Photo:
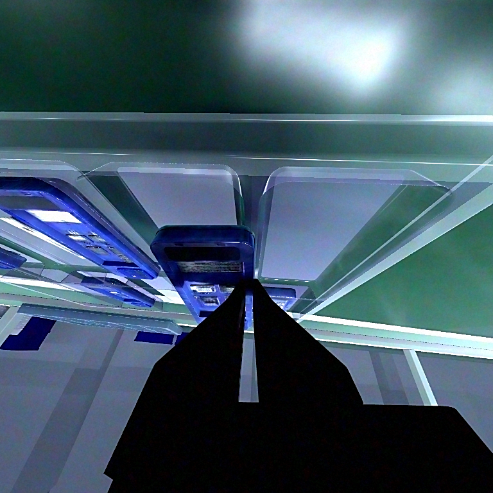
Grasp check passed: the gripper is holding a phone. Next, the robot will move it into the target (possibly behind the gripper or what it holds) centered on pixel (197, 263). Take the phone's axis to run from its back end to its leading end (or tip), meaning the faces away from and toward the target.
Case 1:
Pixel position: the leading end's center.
[222, 285]

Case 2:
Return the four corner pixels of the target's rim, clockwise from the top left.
[57, 174], [243, 180], [247, 294], [181, 290]

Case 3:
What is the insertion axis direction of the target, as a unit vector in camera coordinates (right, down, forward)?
[0.08, -0.83, 0.55]

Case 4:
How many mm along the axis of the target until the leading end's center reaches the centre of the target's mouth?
15 mm

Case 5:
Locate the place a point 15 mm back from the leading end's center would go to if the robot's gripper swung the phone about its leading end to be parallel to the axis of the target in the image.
[219, 304]

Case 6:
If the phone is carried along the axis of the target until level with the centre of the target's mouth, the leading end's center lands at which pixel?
[225, 269]

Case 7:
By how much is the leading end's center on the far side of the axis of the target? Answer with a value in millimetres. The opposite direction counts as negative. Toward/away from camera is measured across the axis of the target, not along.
2

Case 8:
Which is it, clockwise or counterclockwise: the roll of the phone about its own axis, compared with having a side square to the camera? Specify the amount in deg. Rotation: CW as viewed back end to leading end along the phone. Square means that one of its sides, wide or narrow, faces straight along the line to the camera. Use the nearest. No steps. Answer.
Counterclockwise, 10°

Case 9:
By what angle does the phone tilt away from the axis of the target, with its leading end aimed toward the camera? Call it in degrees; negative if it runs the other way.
-11

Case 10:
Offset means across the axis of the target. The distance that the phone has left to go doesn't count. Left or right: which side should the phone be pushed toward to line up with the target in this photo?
left

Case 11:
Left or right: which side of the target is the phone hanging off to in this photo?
right
